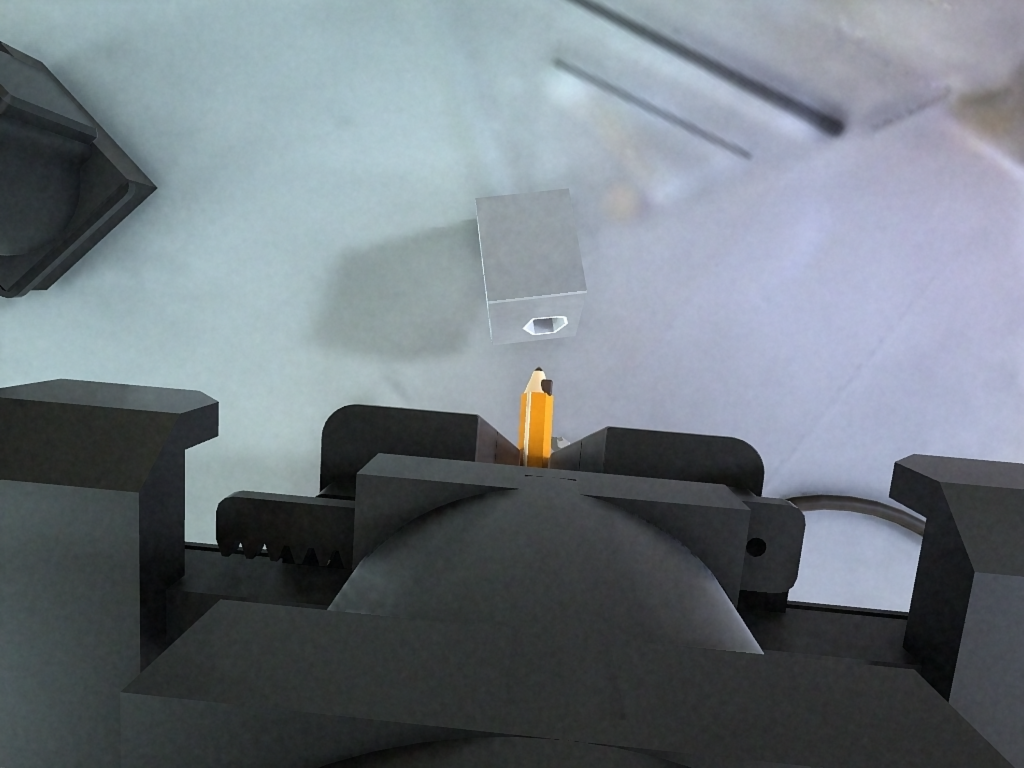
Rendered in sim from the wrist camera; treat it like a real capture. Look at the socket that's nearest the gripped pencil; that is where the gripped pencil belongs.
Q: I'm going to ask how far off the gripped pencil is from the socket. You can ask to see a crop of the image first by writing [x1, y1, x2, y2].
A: [430, 210, 690, 470]
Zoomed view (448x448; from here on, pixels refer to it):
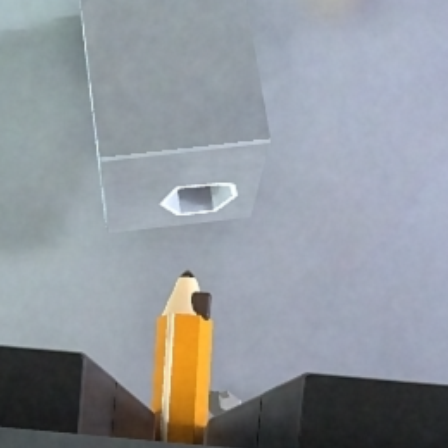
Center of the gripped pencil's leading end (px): (188, 265)
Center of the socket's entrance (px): (199, 198)
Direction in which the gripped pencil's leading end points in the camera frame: [0.07, -0.97, 0.22]
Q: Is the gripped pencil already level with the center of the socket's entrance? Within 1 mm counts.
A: No
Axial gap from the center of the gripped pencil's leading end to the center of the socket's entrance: 15.0 mm
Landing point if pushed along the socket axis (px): (177, 191)
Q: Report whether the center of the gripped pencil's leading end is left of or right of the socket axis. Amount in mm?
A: 3.9 mm left
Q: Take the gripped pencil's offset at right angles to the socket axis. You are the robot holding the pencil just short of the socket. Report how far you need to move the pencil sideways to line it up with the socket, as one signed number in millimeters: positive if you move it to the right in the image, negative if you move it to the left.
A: +3.9 mm
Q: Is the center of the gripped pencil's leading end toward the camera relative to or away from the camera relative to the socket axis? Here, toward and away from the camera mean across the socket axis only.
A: Toward
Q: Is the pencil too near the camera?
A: Yes
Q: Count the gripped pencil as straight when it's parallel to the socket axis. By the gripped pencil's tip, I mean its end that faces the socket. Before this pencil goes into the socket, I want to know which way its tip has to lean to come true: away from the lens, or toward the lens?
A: Away from the lens
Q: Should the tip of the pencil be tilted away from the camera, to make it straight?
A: Yes
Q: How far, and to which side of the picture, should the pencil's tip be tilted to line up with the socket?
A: 11° to the left
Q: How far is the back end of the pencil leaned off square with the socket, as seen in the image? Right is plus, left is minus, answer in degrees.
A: -11°
